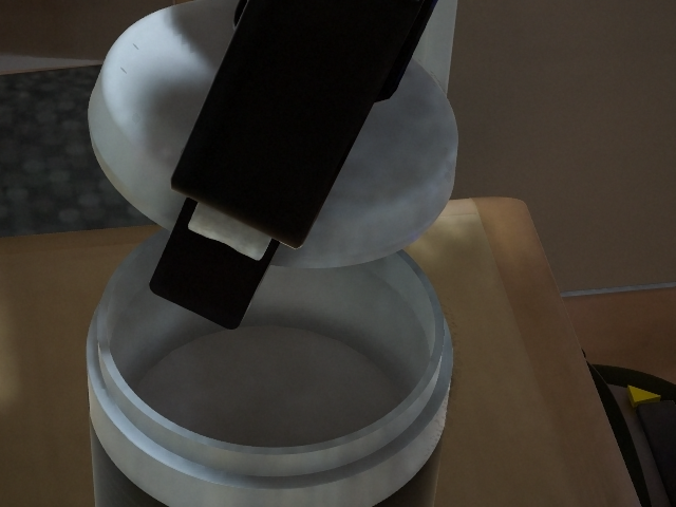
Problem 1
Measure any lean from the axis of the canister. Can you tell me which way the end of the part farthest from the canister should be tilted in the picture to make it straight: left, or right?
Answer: Left
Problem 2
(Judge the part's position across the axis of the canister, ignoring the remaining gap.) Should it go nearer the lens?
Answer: Yes
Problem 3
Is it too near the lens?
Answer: No
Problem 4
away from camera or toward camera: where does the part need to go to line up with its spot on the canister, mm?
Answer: toward camera, 34.3 mm
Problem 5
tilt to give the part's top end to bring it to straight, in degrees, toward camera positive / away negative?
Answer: +4°
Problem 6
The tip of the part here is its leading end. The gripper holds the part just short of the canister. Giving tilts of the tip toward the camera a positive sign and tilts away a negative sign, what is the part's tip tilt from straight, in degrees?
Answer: +4°
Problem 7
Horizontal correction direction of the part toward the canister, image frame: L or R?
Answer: R
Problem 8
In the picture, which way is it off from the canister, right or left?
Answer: left
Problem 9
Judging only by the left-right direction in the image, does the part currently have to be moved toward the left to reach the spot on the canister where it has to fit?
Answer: No
